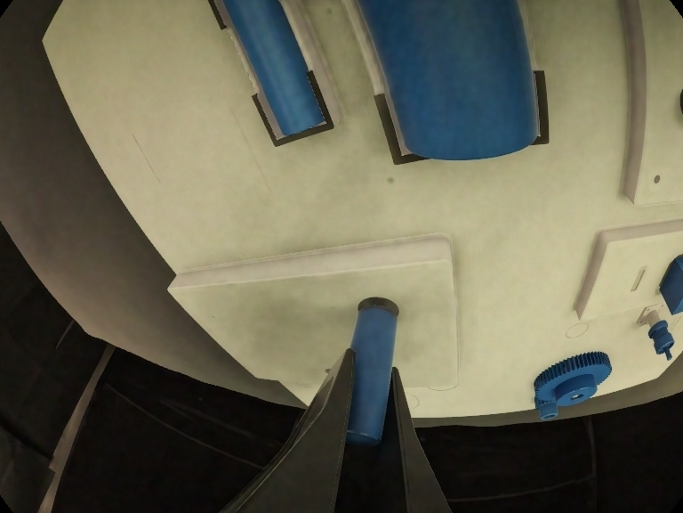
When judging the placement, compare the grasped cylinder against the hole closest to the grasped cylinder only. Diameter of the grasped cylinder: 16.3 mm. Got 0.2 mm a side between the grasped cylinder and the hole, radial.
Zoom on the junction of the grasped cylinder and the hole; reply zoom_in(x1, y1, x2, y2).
zoom_in(260, 250, 500, 490)
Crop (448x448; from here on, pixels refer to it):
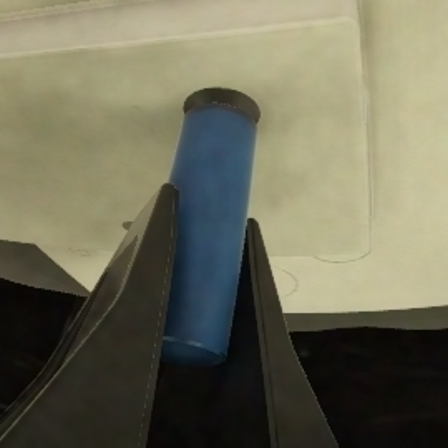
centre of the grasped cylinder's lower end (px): [219, 126]
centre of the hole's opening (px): [221, 112]
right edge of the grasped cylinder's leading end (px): [257, 132]
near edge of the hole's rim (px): [225, 88]
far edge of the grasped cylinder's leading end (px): [216, 149]
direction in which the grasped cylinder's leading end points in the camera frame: [0.21, -0.62, 0.75]
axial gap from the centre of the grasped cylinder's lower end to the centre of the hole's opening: 4.1 mm
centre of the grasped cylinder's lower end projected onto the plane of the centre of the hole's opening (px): [221, 111]
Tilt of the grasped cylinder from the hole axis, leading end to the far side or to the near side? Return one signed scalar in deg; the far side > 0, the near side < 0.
3
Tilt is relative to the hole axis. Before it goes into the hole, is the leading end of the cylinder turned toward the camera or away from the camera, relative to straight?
away
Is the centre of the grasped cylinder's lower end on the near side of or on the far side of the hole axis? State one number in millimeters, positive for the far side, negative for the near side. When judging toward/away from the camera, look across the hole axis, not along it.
-0.4
